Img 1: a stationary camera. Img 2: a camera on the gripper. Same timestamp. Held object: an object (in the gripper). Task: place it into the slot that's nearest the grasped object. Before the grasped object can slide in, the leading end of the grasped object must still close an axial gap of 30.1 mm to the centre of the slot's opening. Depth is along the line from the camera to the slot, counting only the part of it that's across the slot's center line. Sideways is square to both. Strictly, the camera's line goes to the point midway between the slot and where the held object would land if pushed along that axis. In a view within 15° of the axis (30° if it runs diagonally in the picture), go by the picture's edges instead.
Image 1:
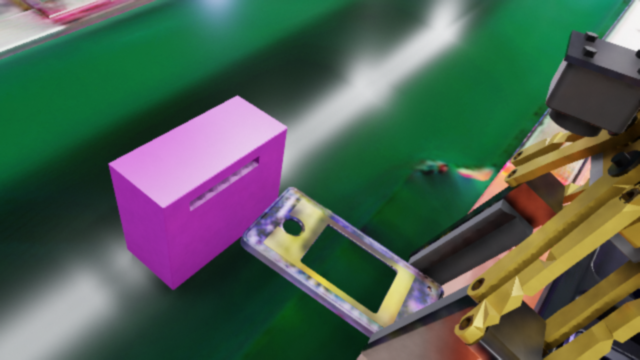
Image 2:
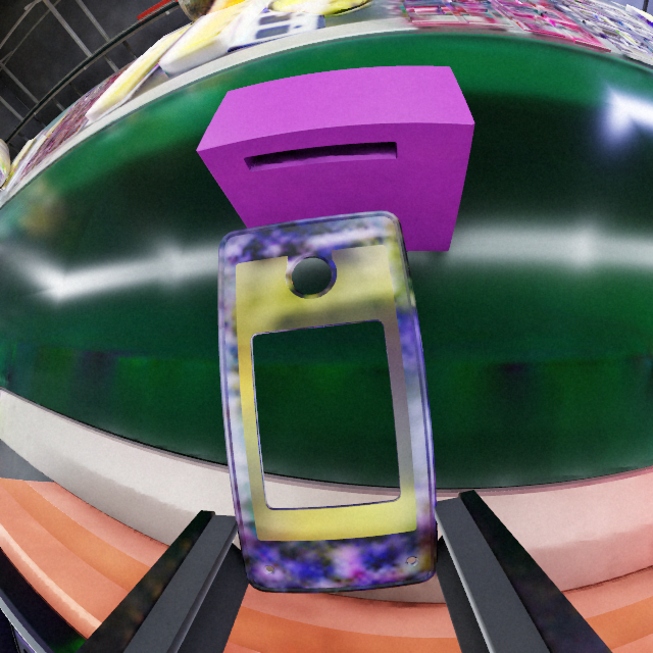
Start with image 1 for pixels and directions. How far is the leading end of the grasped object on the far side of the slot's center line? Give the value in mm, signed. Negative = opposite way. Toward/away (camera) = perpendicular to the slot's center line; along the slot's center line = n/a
0

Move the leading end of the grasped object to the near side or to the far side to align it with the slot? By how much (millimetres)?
0 mm

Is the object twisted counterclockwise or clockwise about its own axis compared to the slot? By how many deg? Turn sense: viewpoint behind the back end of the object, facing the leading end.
7° clockwise

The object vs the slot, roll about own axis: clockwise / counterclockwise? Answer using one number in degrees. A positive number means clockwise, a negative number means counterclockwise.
7

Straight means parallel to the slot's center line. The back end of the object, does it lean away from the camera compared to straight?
Yes
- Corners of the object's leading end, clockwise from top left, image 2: (222, 231), (392, 208), (390, 219), (230, 241)
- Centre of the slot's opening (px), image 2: (318, 155)
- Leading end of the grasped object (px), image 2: (307, 223)
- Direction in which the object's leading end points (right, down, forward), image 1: [-0.83, -0.54, 0.14]
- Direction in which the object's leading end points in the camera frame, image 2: [-0.10, -0.97, 0.20]
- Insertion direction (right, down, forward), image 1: [-0.78, -0.52, 0.35]
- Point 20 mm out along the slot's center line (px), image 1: (252, 201)
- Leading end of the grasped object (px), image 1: (265, 211)
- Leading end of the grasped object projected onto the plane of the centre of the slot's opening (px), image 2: (317, 155)
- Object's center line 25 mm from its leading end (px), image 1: (303, 237)
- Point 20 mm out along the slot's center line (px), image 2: (312, 197)
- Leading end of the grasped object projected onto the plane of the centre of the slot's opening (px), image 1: (226, 182)
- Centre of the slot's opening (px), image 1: (226, 182)
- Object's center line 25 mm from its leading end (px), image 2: (314, 306)

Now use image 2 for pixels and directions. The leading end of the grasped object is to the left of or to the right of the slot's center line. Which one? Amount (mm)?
0 mm

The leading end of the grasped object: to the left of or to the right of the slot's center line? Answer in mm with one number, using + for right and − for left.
0
